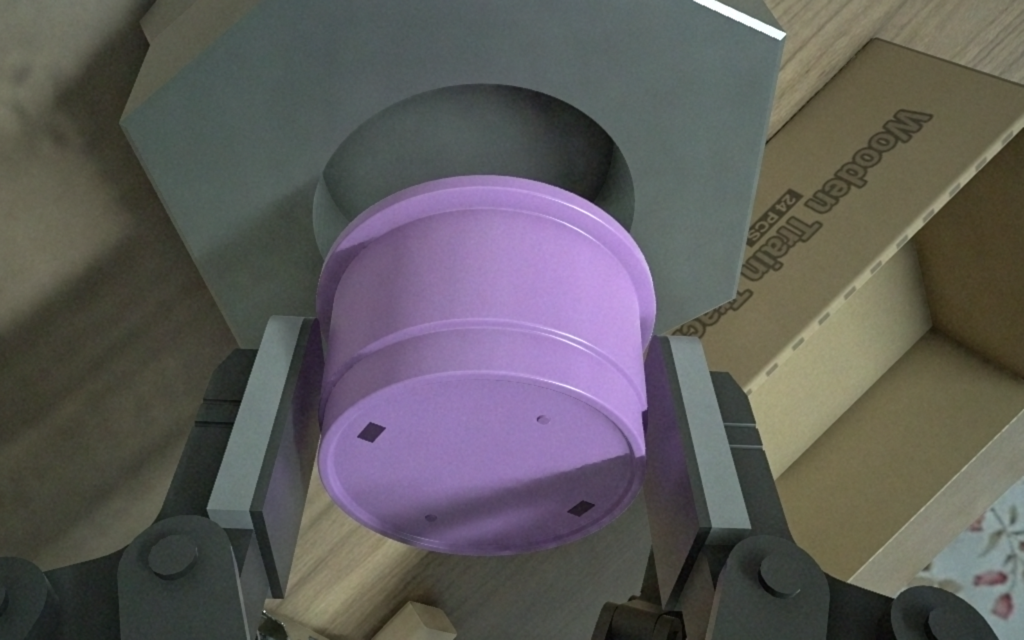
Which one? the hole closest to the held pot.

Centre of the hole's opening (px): (477, 226)
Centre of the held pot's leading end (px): (487, 311)
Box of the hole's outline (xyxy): [312, 83, 634, 332]
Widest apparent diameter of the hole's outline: 323 px
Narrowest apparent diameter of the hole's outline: 247 px
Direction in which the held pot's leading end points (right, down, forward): [0.00, -0.72, 0.70]
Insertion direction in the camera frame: [-0.11, -0.74, 0.67]
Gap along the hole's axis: 18.7 mm
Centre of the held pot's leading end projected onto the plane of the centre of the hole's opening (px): (478, 240)
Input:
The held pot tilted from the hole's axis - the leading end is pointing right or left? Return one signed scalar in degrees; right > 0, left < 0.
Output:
5.8
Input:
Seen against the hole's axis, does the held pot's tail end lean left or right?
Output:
Left
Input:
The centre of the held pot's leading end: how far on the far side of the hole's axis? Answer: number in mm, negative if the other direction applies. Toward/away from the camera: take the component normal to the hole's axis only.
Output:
3.4
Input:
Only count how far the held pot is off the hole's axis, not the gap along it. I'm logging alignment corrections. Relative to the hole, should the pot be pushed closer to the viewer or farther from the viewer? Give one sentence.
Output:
It should be pushed closer to the viewer.
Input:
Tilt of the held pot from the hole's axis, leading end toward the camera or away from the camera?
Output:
Away
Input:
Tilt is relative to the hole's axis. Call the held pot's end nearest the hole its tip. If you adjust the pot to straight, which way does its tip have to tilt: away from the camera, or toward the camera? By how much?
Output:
Toward the camera, 2.5 degrees
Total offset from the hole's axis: 3.4 mm
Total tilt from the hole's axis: 6.3 degrees
